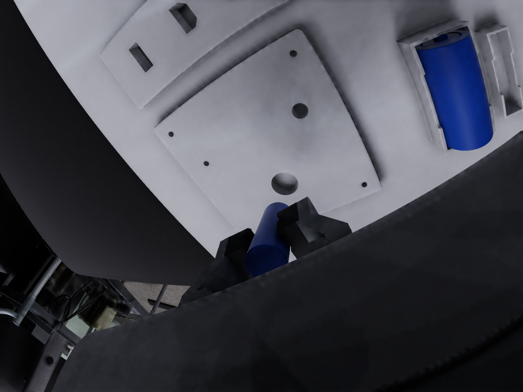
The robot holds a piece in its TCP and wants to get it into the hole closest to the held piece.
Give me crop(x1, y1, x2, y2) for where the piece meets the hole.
crop(200, 130, 420, 350)
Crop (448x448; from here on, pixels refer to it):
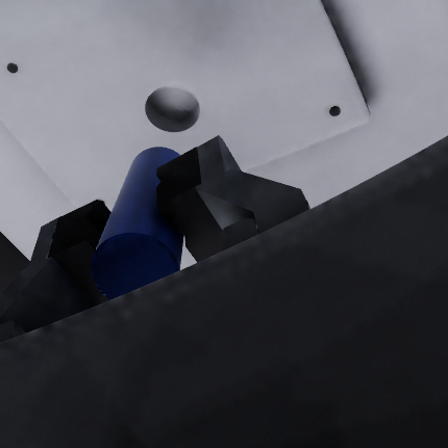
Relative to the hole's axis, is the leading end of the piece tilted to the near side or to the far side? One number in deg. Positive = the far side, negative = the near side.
19
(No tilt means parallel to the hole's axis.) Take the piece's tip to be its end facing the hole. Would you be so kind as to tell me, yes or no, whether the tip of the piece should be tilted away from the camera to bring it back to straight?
No
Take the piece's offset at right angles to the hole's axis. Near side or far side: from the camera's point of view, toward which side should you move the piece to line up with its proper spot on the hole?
Far side
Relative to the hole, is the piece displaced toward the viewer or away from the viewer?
Toward the viewer
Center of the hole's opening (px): (172, 109)
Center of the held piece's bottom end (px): (159, 175)
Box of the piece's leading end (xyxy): [129, 146, 190, 202]
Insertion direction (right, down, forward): [0.16, -0.59, 0.79]
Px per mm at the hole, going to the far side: 2.6
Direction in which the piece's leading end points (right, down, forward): [0.15, -0.29, 0.95]
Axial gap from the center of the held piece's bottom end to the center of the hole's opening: 33.8 mm
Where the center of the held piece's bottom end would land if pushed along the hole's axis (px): (171, 105)
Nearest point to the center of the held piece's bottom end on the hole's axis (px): (161, 180)
